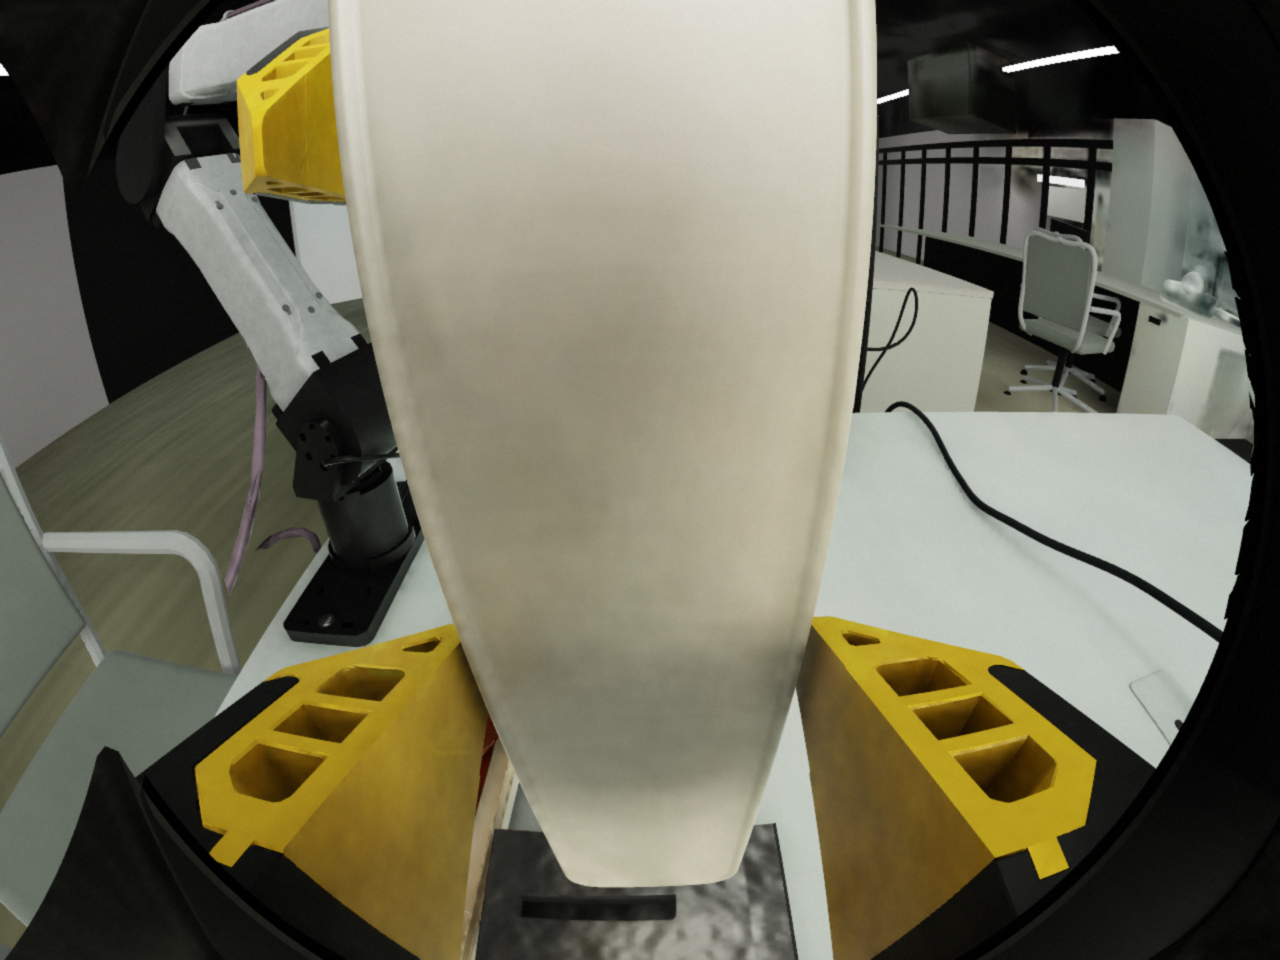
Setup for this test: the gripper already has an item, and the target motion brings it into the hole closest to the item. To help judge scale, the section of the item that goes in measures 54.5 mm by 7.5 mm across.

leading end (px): (651, 877)

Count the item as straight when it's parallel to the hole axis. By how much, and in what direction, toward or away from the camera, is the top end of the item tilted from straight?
3° toward the camera

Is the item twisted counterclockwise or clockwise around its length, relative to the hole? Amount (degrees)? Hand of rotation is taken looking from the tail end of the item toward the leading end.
0°

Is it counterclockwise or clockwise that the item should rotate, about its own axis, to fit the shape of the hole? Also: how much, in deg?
0°

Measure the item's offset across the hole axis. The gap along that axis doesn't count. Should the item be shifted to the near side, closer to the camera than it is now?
Yes

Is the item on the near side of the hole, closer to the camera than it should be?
No
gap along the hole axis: 17 mm

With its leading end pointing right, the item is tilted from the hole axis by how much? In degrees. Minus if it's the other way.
+1

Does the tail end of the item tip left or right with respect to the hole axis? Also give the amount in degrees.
1° left
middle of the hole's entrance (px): (594, 907)
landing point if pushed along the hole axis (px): (652, 892)
